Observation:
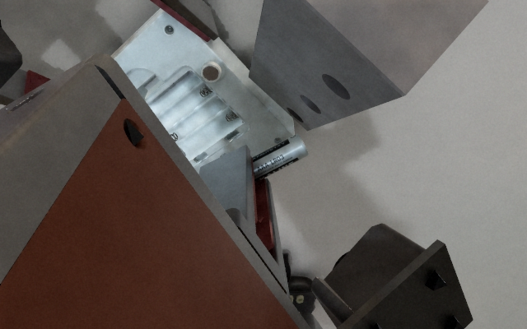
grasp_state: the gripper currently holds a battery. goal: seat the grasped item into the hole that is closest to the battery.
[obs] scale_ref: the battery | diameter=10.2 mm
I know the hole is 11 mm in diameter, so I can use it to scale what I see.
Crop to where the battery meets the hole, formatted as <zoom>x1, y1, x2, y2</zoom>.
<zoom>210, 50, 390, 230</zoom>
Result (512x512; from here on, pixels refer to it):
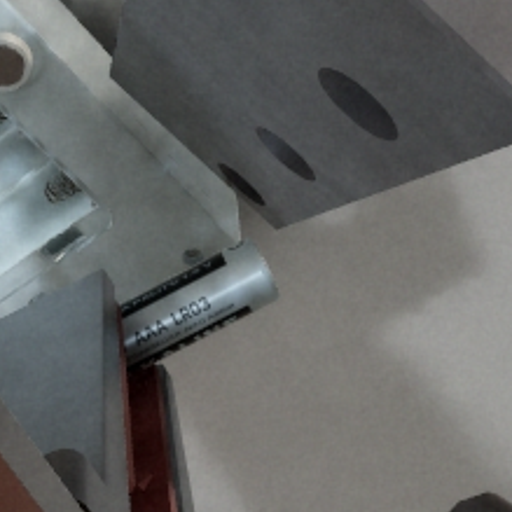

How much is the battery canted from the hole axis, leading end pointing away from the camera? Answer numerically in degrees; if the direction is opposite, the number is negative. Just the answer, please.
-9.8

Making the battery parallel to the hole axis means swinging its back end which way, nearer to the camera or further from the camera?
nearer

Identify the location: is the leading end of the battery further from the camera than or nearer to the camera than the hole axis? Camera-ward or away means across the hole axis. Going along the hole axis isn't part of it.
further

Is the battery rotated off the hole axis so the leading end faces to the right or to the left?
right

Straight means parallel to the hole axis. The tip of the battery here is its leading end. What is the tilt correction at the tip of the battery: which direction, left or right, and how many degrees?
Left, 20.6°

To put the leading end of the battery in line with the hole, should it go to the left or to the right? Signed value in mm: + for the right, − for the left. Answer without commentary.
-8.7

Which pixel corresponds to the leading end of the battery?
[267, 265]

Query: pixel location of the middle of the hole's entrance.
[285, 154]

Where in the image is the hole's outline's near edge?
[290, 146]

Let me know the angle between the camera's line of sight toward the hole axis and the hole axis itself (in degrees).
76.8°

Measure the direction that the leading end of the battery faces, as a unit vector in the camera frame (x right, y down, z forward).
[0.88, -0.46, -0.13]

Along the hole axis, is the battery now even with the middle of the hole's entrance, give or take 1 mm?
no

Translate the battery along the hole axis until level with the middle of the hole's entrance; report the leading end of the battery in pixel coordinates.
[323, 203]
